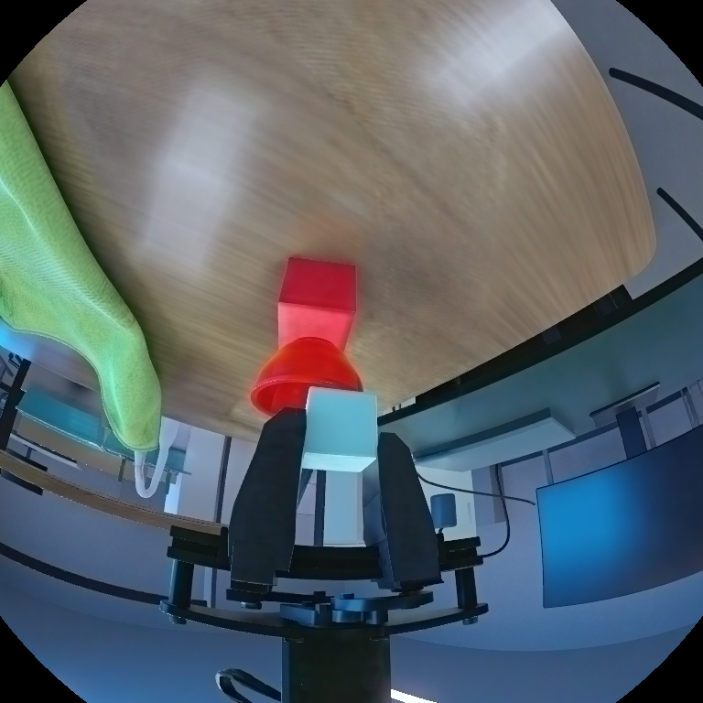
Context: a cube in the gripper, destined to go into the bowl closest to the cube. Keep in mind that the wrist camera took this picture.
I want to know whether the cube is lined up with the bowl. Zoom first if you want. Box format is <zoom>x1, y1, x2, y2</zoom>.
<zoom>230, 290, 530, 590</zoom>
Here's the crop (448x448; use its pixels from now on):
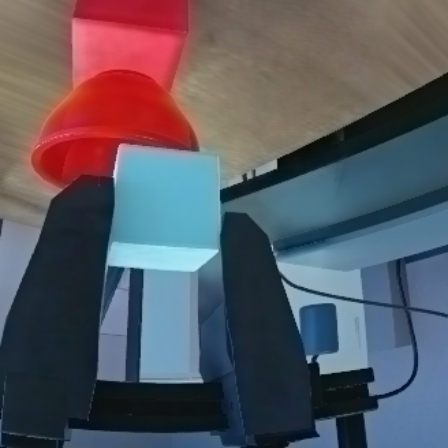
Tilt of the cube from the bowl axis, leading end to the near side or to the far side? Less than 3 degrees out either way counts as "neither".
neither
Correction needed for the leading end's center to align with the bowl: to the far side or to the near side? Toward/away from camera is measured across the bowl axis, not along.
Far side
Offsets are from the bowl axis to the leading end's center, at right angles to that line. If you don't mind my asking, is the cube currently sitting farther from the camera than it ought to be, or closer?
closer
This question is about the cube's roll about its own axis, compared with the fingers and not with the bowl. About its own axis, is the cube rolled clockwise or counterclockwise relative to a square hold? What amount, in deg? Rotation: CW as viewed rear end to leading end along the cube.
Clockwise, 2 degrees
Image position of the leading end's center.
[161, 168]
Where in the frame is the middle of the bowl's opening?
[116, 174]
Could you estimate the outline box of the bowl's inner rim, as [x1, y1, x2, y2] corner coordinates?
[39, 137, 195, 200]
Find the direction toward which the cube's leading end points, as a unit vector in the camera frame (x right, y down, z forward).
[0.01, -0.83, 0.56]
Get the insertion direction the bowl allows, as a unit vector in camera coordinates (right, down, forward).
[0.01, -0.83, 0.55]
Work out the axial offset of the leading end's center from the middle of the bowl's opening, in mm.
2 mm
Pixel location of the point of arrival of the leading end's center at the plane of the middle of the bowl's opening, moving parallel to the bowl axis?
[161, 160]
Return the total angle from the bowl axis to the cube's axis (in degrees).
1 degree
